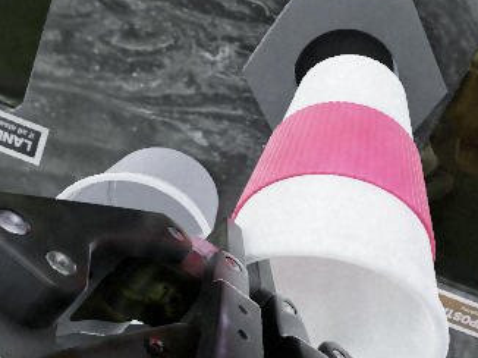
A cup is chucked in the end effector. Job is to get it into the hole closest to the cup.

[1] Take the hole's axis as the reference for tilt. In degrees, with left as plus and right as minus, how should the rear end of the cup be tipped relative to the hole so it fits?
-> -8°

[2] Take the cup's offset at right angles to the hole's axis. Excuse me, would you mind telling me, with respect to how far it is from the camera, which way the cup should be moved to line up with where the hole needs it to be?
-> Nearer the camera

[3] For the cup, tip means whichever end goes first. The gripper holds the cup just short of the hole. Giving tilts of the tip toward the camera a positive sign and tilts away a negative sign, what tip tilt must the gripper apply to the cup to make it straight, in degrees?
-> -12°

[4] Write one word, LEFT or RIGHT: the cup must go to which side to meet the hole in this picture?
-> LEFT

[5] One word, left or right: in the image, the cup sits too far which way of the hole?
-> right

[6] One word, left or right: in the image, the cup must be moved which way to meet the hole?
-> left
